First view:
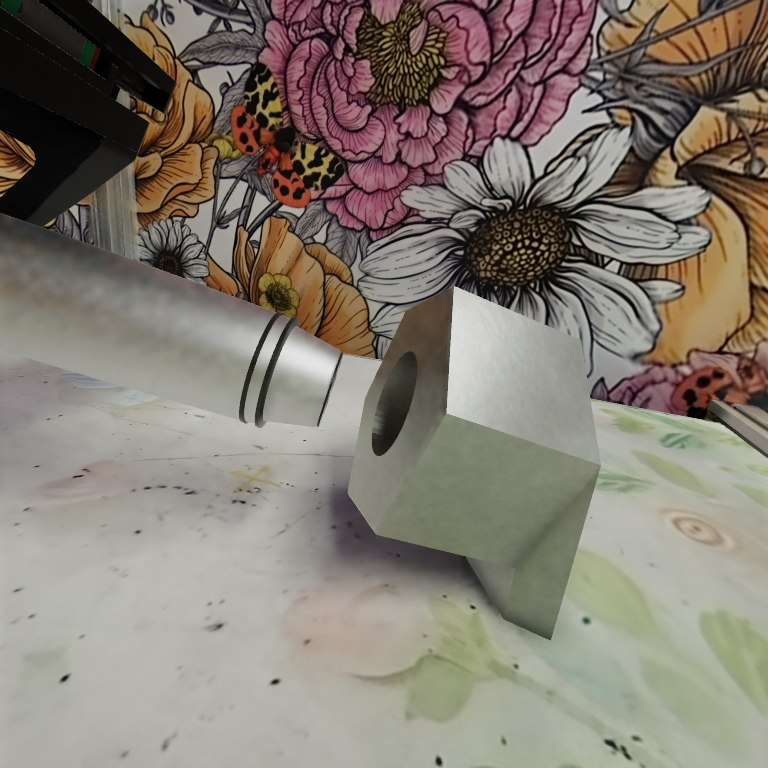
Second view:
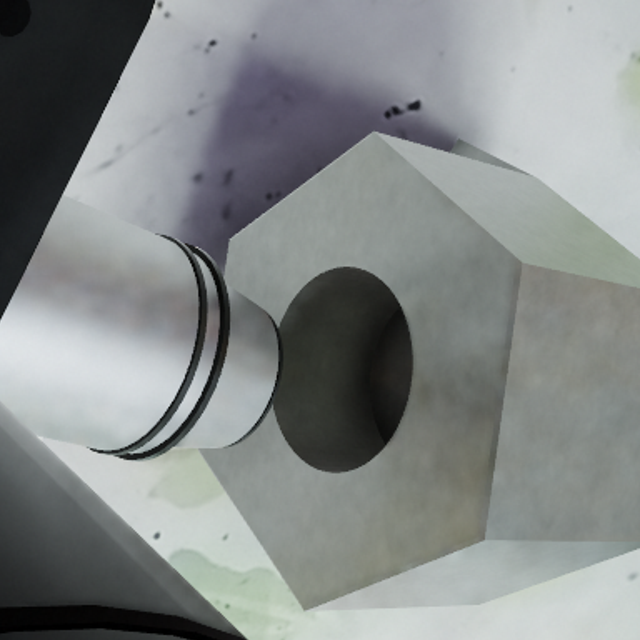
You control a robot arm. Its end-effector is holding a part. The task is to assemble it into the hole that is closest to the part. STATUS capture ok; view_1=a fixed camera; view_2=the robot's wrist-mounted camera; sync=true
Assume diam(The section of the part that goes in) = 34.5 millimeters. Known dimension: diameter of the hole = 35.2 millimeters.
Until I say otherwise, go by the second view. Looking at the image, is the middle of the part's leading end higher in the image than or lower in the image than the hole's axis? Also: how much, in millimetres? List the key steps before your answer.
Leading end at (232, 375), hole at (336, 368)
Gap along the axis ≈ 20.6 mm
Pushed straight in, it lands at (325, 385)
Its miss has a component of 18.3 px toward the bottom of the picture
Scale that way ≈ 5.84 px/mm
Offset = 18.3 / 5.84 = 3.1 mm
Final answer: Lower, 3.1 mm
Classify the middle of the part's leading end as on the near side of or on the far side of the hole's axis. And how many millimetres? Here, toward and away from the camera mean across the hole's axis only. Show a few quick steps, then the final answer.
The second view: leading end at (232, 375), hole at (336, 368)
The first view: leading end at (331, 390), hole at (392, 402)
Let g be the gap along the axis, d the offset away from the second view's camera, and s the offset downward in the second view
s ≈ 3.1 mm
In the second view it looks 16.6 mm out along the axis: 0.73 g + 0.69 d - 0.01 s = 16.6
In the first view it looks 2.1 mm across the axis (down is positive): 1.0 d - 0.1 s = 2.1
Solving: g = 20.5 mm, d = 2.4 mm
Final answer: Far side, 2.4 mm
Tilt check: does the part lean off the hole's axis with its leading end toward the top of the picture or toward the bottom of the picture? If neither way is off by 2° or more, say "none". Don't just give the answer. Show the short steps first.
Leading end at (232, 375)
30 mm back along its center line: (83, 327)
If it were straight, that would be at (76, 358)
The difference has a component of 31.5 px toward the top of the picture
At about 6.75 px/mm, that's 31.5 / 6.75 = 4.7 mm
Its tail end leans asin(4.7 / 30) = 9° that way, so its leading end points toward the bottom of the picture
Final answer: Down
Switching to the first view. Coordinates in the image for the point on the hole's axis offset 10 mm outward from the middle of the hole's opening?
(364, 393)
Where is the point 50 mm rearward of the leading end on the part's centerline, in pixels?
(167, 336)
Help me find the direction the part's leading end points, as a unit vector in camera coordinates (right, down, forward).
[0.94, 0.32, 0.10]
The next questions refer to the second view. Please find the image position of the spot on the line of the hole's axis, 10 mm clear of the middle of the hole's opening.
(293, 363)
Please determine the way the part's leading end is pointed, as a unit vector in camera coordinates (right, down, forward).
[0.75, 0.31, 0.59]
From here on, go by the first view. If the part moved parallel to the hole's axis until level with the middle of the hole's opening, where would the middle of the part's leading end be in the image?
(393, 410)
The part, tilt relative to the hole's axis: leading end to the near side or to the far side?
Near side
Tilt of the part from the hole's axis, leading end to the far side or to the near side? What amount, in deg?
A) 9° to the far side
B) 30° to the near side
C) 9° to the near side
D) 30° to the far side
C
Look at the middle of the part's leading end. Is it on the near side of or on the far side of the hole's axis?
Near side
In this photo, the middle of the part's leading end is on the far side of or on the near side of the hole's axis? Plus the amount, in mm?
Near side, 3.3 mm
